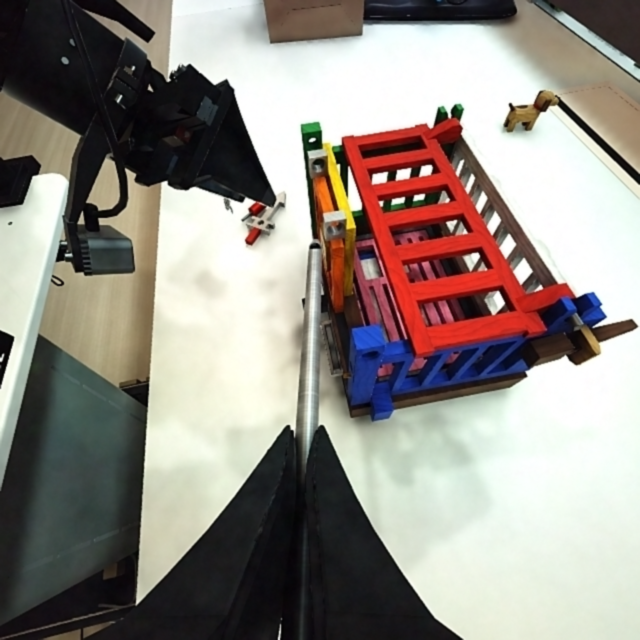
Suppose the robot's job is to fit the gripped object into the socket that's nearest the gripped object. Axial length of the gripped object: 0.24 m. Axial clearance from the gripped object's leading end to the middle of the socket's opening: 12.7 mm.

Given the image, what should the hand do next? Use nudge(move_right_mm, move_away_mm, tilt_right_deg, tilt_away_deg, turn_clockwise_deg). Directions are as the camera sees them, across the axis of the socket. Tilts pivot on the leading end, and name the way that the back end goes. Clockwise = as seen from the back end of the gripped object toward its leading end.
nudge(14.1, 6.6, 7, 16, 0)
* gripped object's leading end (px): [315, 242]
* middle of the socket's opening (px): [335, 228]
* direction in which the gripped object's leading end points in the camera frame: [0.02, -0.72, 0.69]
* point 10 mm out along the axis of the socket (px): [338, 240]
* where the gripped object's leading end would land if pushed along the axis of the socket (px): [312, 227]
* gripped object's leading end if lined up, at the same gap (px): [339, 243]
